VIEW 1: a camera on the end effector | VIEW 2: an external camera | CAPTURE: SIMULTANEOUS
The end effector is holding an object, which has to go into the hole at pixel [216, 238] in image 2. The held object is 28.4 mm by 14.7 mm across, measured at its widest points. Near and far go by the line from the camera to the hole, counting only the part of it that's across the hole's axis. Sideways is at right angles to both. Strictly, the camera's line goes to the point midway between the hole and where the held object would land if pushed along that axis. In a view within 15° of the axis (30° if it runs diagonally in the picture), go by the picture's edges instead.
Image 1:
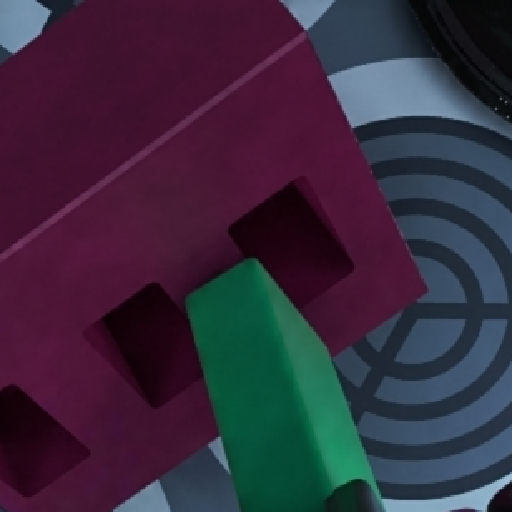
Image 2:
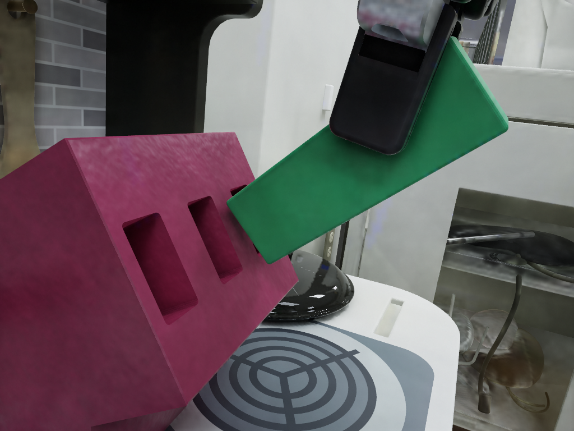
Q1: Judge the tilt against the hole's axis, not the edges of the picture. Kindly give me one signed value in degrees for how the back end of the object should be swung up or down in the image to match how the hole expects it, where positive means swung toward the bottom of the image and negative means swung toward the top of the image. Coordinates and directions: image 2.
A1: +9°
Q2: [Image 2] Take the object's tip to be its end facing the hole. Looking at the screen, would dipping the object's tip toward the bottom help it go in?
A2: No
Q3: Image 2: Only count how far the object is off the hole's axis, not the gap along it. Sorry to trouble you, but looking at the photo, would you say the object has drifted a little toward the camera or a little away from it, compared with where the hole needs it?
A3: away
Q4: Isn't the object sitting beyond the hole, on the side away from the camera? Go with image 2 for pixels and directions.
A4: Yes
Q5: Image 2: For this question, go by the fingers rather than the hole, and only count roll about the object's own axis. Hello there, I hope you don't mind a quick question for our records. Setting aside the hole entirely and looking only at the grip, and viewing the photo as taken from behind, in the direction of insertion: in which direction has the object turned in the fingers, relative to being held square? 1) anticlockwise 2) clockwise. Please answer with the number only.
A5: 1
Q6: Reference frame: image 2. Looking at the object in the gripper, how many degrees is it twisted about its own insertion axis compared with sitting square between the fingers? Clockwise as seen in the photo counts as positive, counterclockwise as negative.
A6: -6°
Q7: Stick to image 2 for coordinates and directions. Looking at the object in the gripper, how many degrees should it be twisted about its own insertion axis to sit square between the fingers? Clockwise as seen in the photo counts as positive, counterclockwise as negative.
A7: 6°
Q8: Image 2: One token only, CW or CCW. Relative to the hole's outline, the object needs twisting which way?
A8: CW
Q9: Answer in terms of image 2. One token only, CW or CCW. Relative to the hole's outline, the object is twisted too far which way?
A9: CCW
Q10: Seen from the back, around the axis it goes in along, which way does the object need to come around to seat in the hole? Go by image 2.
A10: Clockwise
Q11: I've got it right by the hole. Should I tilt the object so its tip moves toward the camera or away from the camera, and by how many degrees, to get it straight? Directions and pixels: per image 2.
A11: Tip toward the camera, 11°
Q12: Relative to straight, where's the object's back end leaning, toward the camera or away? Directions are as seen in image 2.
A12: It's leaning toward the camera.
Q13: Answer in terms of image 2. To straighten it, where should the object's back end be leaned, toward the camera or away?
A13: It should be leaned away from the camera.
